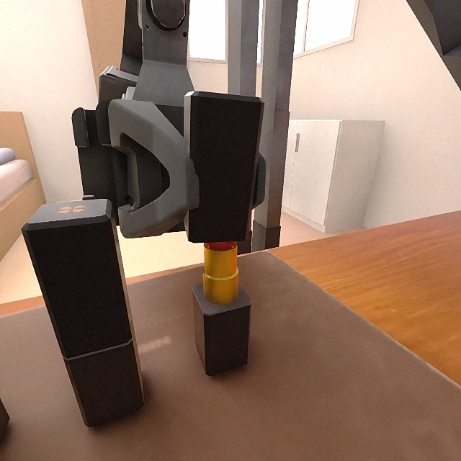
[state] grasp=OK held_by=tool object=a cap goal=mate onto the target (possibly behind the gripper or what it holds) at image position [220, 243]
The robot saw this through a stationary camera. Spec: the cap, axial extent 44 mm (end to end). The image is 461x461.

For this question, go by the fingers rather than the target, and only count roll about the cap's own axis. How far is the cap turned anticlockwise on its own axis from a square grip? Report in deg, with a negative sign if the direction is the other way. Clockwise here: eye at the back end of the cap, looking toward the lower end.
-7
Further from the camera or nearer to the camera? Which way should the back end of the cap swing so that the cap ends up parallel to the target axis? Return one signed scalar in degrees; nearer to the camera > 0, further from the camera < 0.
-3
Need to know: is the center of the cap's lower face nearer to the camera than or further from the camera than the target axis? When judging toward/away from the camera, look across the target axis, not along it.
nearer
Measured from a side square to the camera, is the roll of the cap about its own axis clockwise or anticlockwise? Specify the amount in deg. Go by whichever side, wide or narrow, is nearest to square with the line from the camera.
13° anticlockwise
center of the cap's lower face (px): (214, 228)
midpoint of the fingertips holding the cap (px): (229, 181)
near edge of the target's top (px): (220, 251)
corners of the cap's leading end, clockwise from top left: (182, 218), (233, 217), (249, 240), (188, 243)
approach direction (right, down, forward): [-0.01, 0.92, 0.39]
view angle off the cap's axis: 65°
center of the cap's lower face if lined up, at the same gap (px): (220, 224)
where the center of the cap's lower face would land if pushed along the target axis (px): (214, 248)
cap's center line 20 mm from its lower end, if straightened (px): (213, 173)
